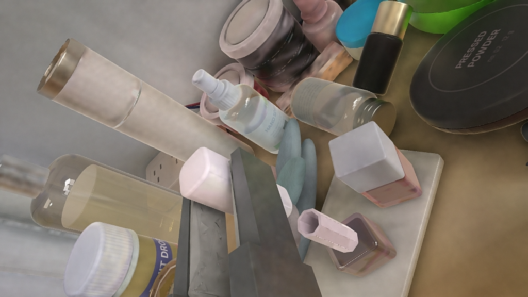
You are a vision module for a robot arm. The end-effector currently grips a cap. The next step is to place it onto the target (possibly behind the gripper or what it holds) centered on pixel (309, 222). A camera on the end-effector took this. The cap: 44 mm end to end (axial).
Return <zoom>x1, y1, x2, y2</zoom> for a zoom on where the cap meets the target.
<zoom>170, 87, 380, 297</zoom>
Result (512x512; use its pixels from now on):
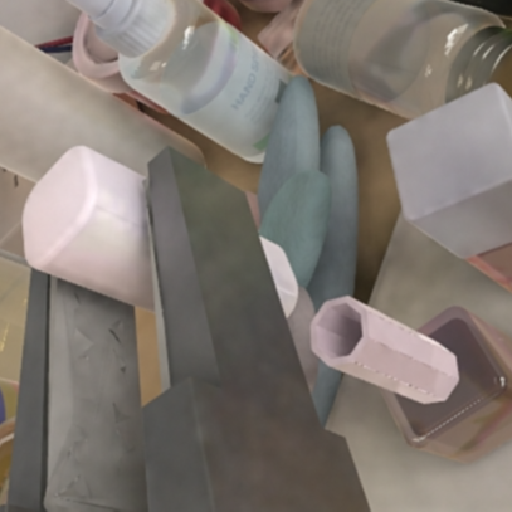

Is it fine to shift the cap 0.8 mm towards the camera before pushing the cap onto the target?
No. That move goes the wrong way. Tilt the cap's tail end 4.5° towards the camera, pivoting on its leading end. Shift the cap 0.8 mm away from the camera. Then push it straight on.
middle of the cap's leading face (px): (259, 294)
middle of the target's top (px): (338, 330)
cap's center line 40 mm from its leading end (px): (73, 212)
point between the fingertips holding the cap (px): (136, 235)
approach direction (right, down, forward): [0.64, 0.40, 0.65]
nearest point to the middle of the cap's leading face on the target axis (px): (256, 293)
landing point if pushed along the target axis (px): (341, 331)
